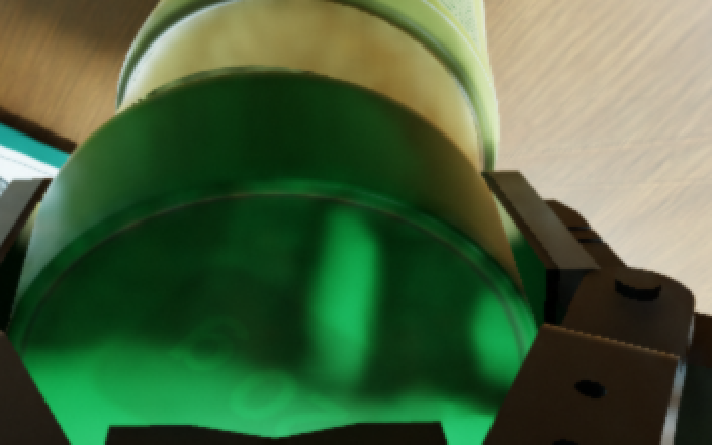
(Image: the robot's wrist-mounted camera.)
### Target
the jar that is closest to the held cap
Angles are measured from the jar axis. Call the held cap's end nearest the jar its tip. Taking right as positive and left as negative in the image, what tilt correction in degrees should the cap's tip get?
10°
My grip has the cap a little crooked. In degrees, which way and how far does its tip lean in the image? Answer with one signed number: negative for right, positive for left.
10°
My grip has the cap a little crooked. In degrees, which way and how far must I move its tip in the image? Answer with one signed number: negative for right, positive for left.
-10°
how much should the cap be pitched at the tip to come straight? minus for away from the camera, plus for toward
+6°
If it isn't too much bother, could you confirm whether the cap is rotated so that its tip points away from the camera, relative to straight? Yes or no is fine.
Yes
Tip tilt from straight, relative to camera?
6° away from the camera.
